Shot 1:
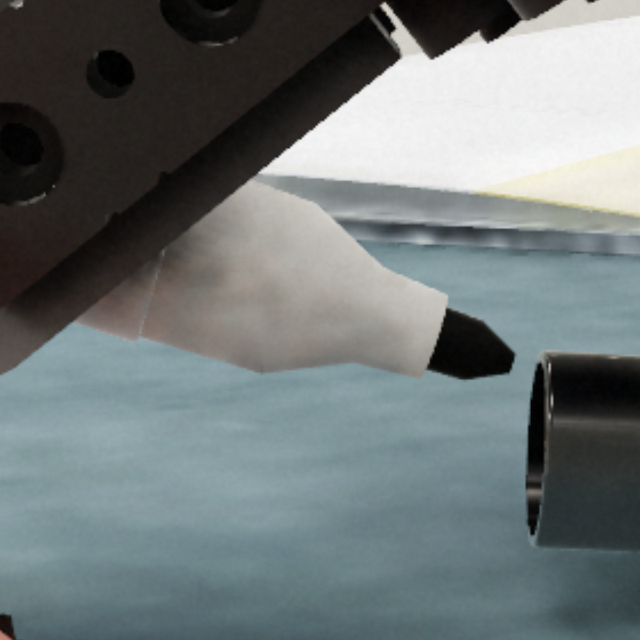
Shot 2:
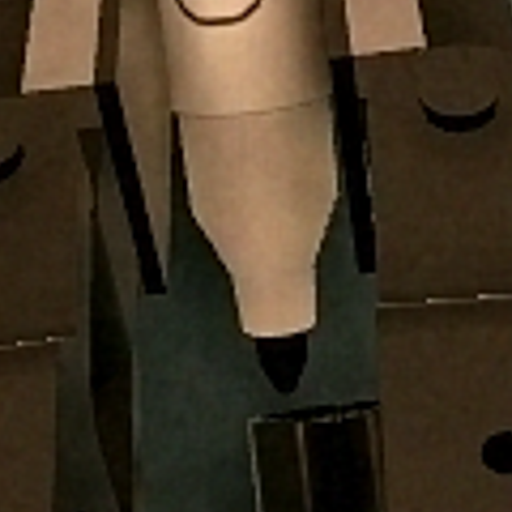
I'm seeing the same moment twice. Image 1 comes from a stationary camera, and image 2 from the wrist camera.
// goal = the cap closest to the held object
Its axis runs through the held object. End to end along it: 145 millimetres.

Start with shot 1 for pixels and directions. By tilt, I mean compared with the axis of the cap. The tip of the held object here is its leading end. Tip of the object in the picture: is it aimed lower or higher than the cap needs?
lower
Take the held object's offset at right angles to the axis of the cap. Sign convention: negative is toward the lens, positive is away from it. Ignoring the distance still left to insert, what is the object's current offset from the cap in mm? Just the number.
-4.5
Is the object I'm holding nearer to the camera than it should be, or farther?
It's nearer than it should be.
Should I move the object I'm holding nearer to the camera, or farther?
I should move it farther.
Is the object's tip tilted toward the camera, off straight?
No.
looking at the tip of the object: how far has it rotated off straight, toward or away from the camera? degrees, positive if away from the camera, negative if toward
+2°
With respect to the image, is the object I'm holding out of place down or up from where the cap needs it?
up
